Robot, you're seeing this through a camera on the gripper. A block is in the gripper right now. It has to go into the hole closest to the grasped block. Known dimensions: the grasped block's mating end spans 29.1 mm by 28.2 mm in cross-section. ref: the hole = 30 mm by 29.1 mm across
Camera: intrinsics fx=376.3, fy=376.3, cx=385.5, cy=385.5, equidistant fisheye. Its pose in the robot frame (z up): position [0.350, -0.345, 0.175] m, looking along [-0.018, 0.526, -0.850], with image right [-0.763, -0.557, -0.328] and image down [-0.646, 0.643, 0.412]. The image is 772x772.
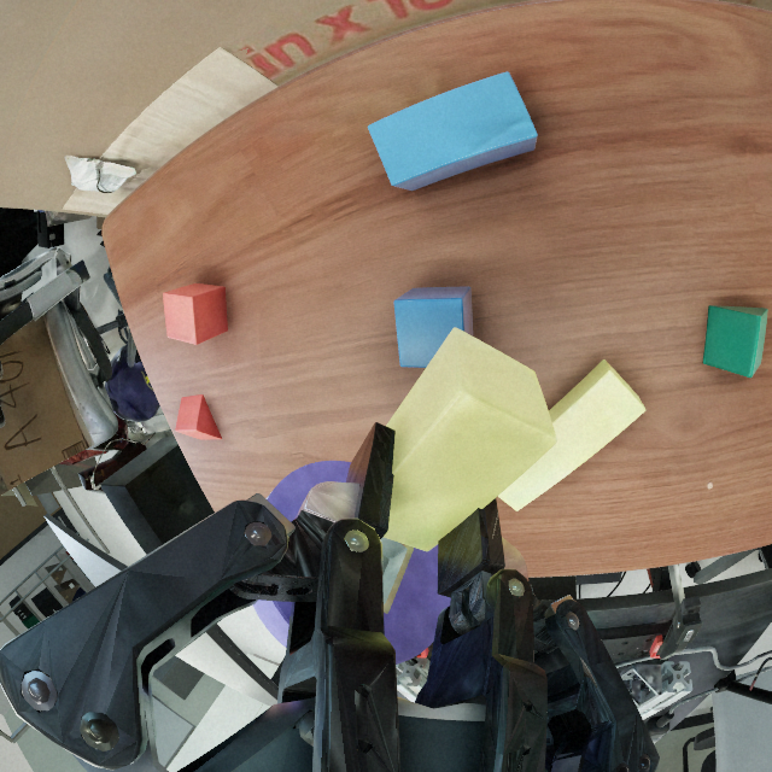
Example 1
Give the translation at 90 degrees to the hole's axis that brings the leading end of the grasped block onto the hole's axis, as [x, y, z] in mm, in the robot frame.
[-9.2, 0.0, 3.5]

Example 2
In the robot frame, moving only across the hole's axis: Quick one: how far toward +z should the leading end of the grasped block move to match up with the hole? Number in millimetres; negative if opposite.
3

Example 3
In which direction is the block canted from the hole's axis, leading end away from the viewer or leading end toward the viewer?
away

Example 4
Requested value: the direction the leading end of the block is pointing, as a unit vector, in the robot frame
[-0.12, 0.99, -0.07]

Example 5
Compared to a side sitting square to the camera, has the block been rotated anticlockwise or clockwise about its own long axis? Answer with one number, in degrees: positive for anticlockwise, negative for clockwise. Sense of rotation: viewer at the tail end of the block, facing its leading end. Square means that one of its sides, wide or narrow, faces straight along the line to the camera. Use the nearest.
29

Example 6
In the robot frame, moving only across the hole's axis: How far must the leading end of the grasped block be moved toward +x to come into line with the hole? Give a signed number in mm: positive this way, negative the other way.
-9

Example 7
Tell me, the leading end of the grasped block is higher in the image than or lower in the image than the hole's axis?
higher

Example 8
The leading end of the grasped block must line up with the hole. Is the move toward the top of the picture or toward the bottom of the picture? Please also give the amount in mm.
down, 10 mm

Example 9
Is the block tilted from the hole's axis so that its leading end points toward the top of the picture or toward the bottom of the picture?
down

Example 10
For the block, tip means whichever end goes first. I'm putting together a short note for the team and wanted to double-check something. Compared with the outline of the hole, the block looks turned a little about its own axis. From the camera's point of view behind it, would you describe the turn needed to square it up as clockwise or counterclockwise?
Clockwise

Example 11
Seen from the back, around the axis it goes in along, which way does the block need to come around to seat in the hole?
Clockwise
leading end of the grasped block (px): [394, 504]
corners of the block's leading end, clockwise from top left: [362, 457], [431, 484], [428, 553], [348, 526]
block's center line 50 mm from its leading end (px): [482, 407]
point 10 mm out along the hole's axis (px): [382, 546]
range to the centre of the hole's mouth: 14.9 cm
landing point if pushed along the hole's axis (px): [353, 535]
